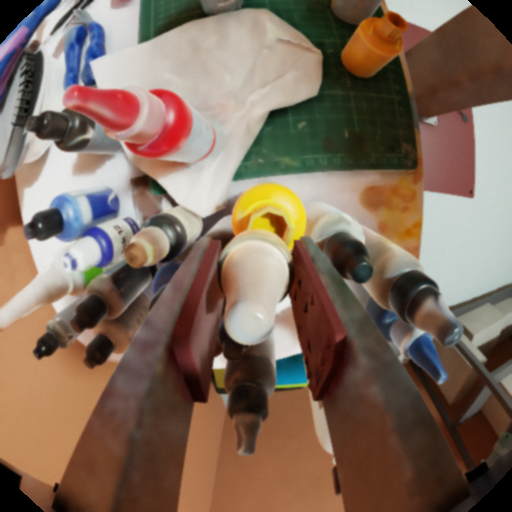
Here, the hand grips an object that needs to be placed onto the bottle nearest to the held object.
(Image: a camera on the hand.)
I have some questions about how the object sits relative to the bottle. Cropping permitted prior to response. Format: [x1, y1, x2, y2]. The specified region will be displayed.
[100, 200, 390, 490]
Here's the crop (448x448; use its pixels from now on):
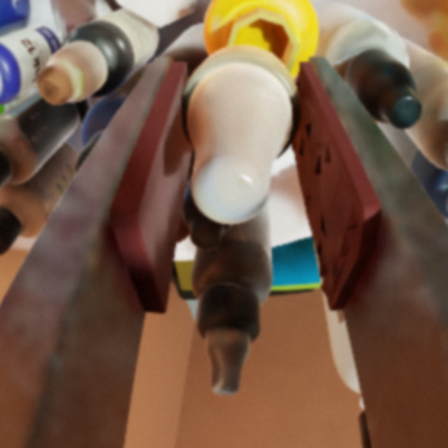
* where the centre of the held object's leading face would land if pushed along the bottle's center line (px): (244, 81)
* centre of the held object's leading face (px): (242, 96)
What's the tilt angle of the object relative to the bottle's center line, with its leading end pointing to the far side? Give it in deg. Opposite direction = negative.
9
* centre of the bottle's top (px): (262, 48)
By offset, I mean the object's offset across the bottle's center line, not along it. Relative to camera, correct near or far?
Near
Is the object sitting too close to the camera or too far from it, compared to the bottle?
Too far
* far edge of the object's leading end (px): (241, 145)
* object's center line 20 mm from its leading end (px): (239, 121)
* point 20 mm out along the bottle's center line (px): (264, 74)
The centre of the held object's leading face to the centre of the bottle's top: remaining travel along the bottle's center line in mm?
Can't tell exactly from nearly end-on: probably 8 to 19 mm. A look from the side would help.
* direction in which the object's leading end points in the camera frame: [0.03, -0.18, 0.98]
